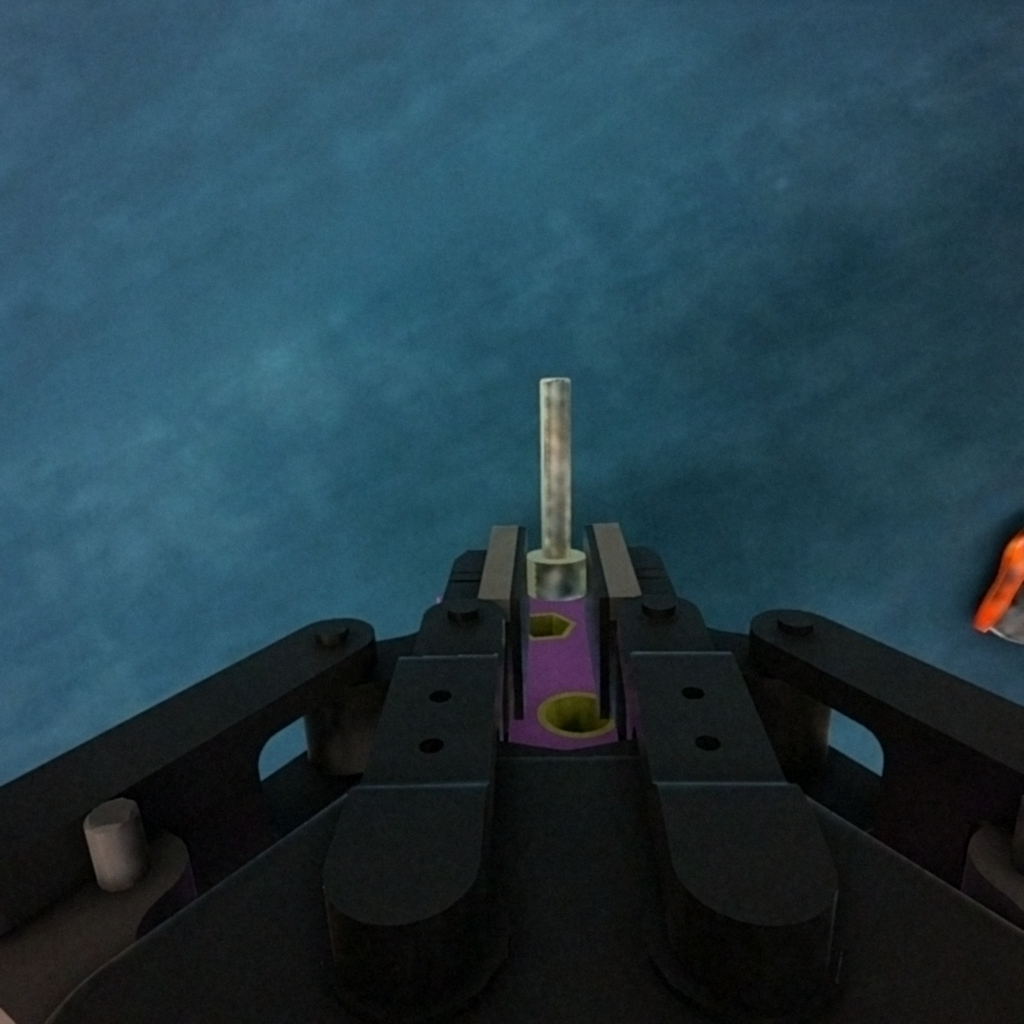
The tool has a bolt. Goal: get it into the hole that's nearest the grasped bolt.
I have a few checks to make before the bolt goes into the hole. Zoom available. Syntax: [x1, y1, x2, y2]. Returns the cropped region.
[310, 290, 870, 850]
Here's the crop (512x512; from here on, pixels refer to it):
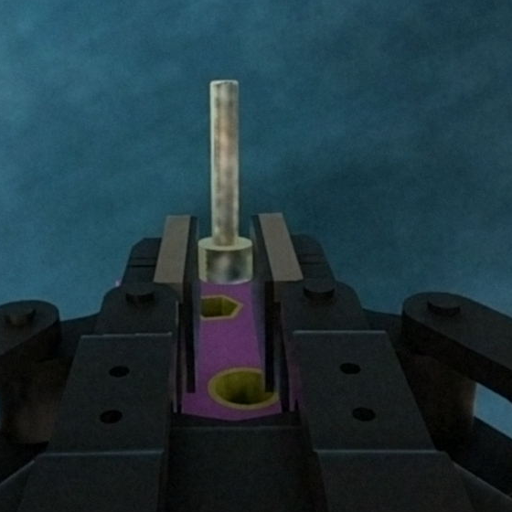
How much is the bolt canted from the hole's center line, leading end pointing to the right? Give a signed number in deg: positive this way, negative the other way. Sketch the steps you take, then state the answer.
Leading end at [225, 276]
30 mm back along its center line: [224, 138]
If it were straight, that would be at [224, 141]
The difference has a component of 0.4 px to the left
At about 4.87 px/mm, that's 0.4 / 4.87 = 0.1 mm
Its tail end leans asin(0.1 / 30) = 0° that way
Answer: 0
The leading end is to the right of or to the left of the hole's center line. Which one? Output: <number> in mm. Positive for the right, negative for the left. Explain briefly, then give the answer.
Leading end at [225, 276], hole at [245, 387]
Gap along the axis ≈ 30.8 mm
Pushed straight in, it lands at [226, 399]
Its miss has a component of 19.2 px to the left
Scale that way ≈ 4.31 px/mm
Offset = 19.2 / 4.31 = 4.5 mm
Answer: -4.5
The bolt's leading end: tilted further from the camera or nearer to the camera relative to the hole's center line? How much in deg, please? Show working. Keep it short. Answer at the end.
If it were straight, the bolt would be seen about 66° from end-on
It's seen about 72° from end-on
Its tail end leans 72 - 66 = 6° further from the camera, so its leading end points nearer to the camera
Answer: 6° nearer
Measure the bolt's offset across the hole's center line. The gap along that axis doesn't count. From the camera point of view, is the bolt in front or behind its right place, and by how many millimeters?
In front, 5.2 mm
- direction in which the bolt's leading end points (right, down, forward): [0.02, 0.98, 0.20]
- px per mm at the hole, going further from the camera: 2.3
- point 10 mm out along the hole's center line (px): [245, 349]
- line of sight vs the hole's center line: 58°
